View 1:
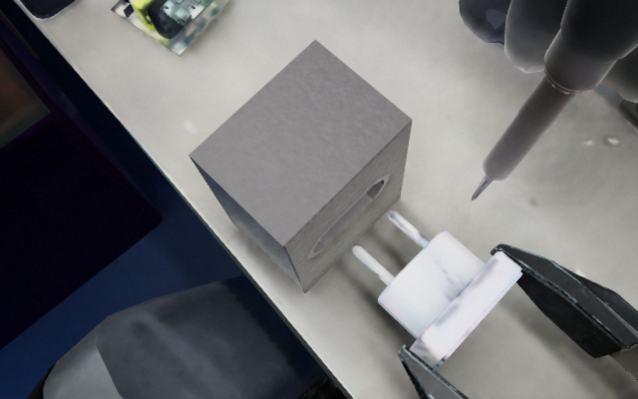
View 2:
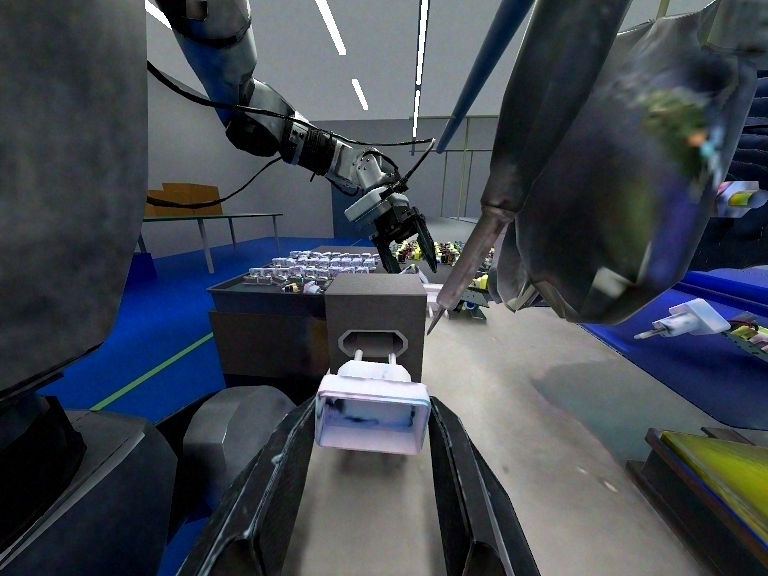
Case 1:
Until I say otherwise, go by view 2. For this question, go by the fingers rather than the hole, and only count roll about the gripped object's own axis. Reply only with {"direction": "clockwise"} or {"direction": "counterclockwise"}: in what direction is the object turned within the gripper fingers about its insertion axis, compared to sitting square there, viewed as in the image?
{"direction": "clockwise"}
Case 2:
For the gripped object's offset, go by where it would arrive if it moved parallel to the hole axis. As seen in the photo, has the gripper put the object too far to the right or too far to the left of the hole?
It has put it too far to the right.
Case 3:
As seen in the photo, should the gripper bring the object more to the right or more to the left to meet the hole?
It should bring it more to the left.
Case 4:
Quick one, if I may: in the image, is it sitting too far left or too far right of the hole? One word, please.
right
